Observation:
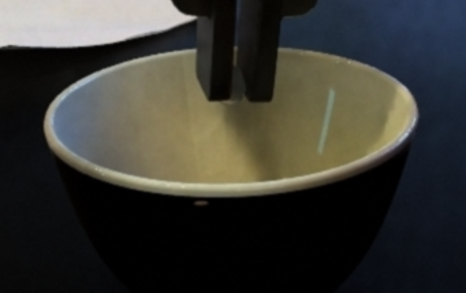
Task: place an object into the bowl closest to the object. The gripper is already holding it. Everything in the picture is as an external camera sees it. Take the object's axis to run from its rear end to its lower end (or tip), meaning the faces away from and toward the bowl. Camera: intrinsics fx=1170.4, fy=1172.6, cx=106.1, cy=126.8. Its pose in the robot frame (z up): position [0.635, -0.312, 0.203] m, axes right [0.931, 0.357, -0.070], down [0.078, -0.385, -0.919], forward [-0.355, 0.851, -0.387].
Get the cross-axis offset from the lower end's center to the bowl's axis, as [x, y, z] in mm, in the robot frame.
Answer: [-0.2, -0.8, 0.0]
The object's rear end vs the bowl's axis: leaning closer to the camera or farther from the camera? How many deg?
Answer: 15.3° closer
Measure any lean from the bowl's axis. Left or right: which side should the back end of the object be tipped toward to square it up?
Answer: Left
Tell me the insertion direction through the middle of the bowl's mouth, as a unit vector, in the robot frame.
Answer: [0.00, 0.00, -1.00]
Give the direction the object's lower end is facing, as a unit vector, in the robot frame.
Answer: [-0.14, 0.23, -0.96]
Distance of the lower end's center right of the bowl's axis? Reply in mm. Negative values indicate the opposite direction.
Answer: 0.4
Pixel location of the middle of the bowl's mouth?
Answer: (227, 106)
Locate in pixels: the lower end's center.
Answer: (228, 88)
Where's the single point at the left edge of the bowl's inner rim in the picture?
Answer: (53, 112)
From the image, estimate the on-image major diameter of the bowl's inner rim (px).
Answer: 357
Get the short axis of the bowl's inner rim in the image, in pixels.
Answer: 134
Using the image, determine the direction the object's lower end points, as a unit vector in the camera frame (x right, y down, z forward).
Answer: [0.02, 0.78, 0.62]
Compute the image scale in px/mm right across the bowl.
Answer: 3.2
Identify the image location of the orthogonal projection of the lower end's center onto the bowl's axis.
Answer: (227, 89)
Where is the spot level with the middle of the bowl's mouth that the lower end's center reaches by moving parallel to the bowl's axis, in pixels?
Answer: (229, 105)
